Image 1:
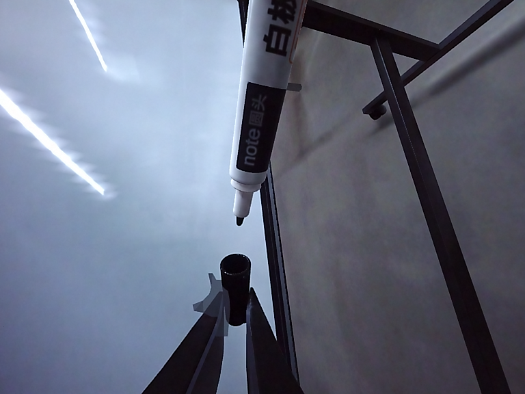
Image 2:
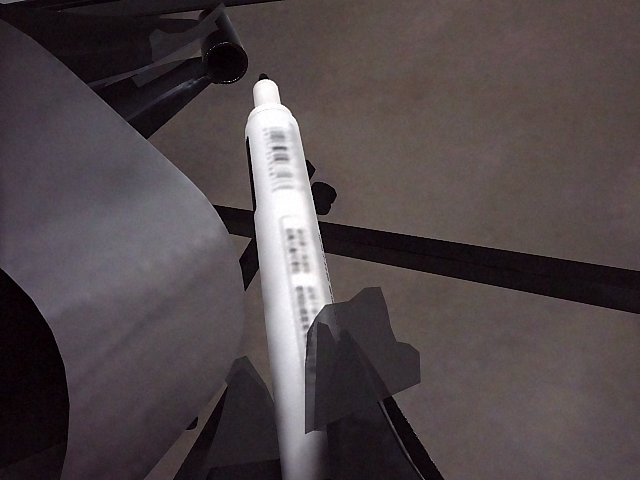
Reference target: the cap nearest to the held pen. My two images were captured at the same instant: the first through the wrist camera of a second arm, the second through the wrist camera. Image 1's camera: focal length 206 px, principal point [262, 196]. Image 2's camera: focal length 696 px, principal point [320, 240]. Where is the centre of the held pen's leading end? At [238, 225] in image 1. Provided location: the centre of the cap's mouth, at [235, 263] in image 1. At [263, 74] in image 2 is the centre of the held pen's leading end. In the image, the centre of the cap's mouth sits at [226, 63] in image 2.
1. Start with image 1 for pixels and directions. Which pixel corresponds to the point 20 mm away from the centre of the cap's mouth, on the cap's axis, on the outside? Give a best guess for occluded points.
[235, 227]
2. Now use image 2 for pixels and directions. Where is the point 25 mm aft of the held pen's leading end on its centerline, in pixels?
[271, 126]
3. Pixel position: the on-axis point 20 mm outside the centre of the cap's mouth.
[235, 91]
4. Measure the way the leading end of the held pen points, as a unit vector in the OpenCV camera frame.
[-0.14, -0.73, 0.67]
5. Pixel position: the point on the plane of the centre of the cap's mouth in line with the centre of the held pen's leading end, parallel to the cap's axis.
[255, 55]
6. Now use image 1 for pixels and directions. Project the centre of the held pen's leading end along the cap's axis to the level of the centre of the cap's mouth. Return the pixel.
[238, 250]
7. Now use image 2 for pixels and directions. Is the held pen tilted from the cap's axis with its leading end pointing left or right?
Right
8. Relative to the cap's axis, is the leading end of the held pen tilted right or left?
Right
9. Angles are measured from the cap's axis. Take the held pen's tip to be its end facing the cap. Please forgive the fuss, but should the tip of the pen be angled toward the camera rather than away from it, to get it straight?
No
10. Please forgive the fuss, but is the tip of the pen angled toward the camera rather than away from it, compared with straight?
Yes
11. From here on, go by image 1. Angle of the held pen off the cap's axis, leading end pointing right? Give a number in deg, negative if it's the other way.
-7
